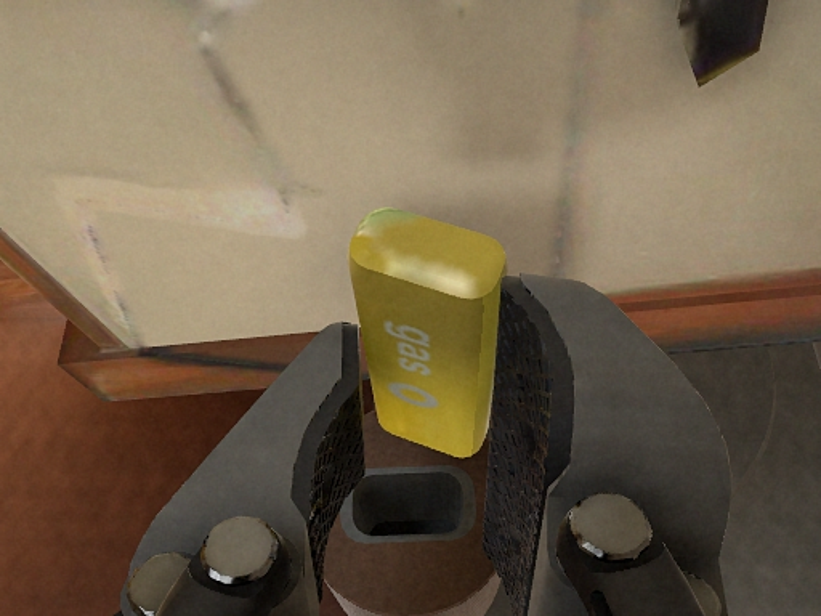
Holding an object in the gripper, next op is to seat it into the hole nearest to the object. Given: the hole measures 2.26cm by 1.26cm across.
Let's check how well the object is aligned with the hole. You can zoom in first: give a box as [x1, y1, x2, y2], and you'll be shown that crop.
[250, 226, 640, 616]
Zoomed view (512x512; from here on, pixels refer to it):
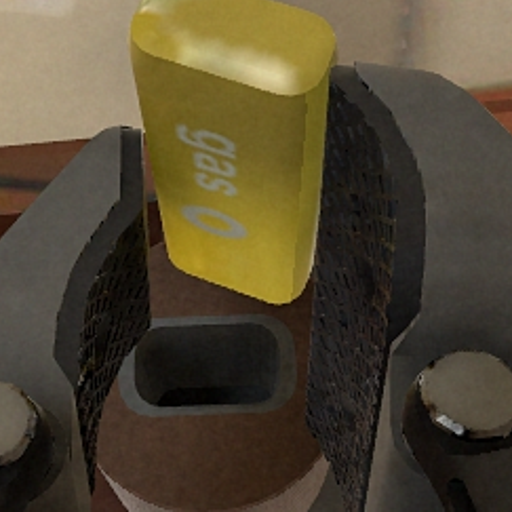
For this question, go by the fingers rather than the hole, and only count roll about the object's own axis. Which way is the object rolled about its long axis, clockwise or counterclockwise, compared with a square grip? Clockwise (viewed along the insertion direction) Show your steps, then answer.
Across its leading end, its midline runs from (176, 237) to (305, 282)
Square in the fingers, that would run from (171, 258) to (309, 260)
So it's rolled about 20° clockwise
Answer: clockwise
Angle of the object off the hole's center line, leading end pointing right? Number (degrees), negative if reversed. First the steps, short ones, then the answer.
Leading end at (240, 259)
50 mm back along its center line: (234, 86)
If it were straight, that would be at (232, 88)
The difference has a component of 1.9 px right
At about 9.27 px/mm, that's 1.9 / 9.27 = 0.2 mm
Its tail end leans asin(0.2 / 50) = 0° that way
Answer: 0
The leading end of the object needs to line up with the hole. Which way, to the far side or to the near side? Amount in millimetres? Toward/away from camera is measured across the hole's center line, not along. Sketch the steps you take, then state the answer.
Leading end at (240, 259), hole at (206, 364)
Gap along the axis ≈ 13.6 mm
Pushed straight in, it lands at (241, 291)
Its miss has a component of 69.4 px to the far side
Scale that way ≈ 6.17 px/mm
Offset = 69.4 / 6.17 = 11.2 mm
Answer: near side, 11.2 mm
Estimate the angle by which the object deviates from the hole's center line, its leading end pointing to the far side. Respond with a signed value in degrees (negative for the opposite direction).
0
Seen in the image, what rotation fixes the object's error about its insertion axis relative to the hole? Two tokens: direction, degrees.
anticlockwise 23
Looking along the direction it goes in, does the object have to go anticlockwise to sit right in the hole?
Yes
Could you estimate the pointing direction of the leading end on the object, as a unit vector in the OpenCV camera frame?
[0.04, 0.50, 0.87]
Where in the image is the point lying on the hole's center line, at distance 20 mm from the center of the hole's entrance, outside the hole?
(200, 323)
